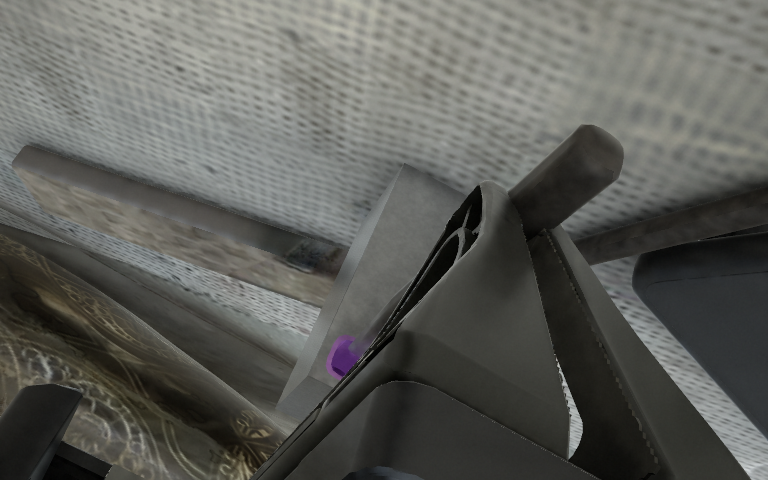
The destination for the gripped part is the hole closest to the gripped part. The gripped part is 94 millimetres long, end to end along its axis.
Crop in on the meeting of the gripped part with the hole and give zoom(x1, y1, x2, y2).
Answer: zoom(320, 310, 420, 410)
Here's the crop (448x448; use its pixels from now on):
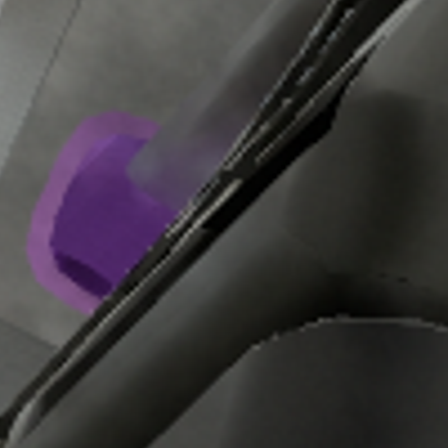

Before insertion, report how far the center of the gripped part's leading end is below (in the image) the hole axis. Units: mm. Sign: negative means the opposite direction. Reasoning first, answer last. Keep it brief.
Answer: Leading end at (179, 193), hole at (143, 227)
Gap along the axis ≈ 2.6 mm
Pushed straight in, it lands at (166, 204)
Its miss has a component of 25.0 px up in the image
Scale that way ≈ 17.3 px/mm
Offset = 25.0 / 17.3 = 1.4 mm
Answer: -1.4

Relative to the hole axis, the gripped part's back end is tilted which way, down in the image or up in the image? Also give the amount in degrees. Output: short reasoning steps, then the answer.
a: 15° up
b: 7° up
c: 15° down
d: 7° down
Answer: Leading end at (179, 193)
10 mm back along its center line: (253, 130)
If it were straight, that would be at (230, 148)
The difference has a component of 20.9 px up in the image
At about 18.08 px/mm, that's 20.9 / 18.08 = 1.2 mm
Its back end leans asin(1.2 / 10) = 7° that way, so its leading end points down in the image
Answer: b

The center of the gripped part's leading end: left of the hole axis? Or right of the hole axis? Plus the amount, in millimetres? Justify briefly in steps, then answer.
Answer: Leading end at (179, 193), hole at (143, 227)
Gap along the axis ≈ 2.6 mm
Pushed straight in, it lands at (166, 204)
Its miss has a component of 23.0 px right
Scale that way ≈ 17.05 px/mm
Offset = 23.0 / 17.05 = 1.3 mm
Answer: Right, 1.3 mm
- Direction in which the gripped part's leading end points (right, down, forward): [-0.43, 0.46, 0.78]
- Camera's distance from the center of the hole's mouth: 19.7 cm
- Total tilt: 10°
